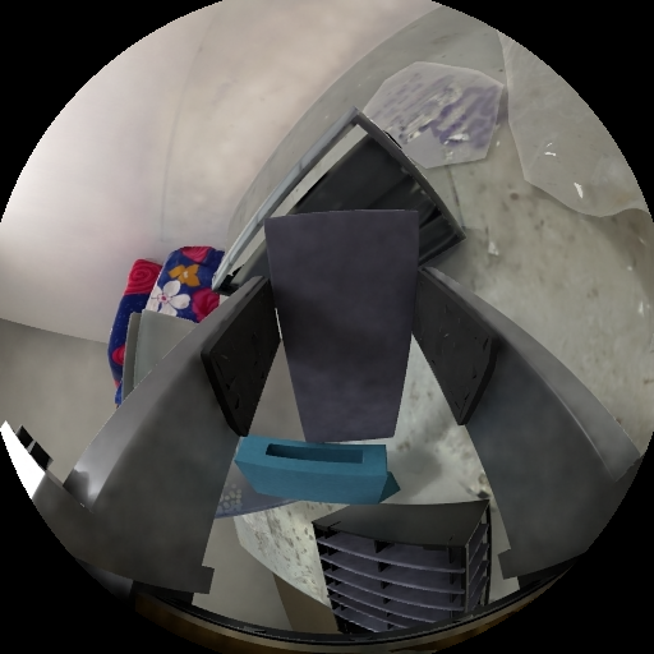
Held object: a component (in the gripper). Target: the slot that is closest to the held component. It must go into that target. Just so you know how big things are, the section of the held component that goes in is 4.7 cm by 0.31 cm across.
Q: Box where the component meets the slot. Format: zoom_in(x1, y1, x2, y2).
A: zoom_in(70, 150, 470, 550)
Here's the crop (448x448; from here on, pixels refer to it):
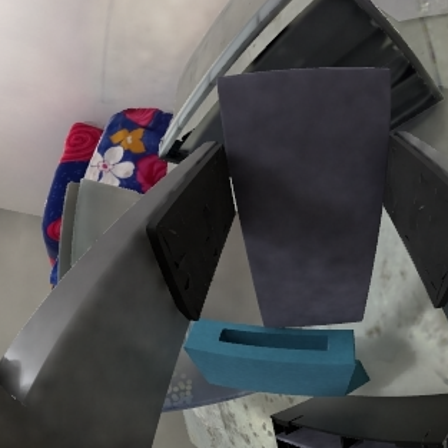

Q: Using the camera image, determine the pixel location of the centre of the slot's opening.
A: (273, 340)

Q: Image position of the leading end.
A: (313, 324)

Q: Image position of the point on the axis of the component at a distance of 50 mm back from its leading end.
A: (312, 244)

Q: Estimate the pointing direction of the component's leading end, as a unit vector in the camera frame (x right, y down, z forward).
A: [0.07, 0.87, 0.49]

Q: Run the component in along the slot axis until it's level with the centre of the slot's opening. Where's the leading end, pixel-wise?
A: (313, 328)

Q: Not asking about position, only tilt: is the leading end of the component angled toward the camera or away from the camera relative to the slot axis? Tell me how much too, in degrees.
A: Away, 1 deg

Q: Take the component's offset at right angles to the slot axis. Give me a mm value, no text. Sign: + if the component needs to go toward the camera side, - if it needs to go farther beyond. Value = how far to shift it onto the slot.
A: 5

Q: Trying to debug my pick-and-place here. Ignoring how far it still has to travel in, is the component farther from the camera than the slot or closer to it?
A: Farther

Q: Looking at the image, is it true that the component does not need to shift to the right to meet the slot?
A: Yes

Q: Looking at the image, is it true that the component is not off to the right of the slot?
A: No

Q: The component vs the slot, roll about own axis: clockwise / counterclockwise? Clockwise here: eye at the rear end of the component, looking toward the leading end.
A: Counterclockwise

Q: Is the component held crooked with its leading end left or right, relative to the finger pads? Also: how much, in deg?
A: 0 deg
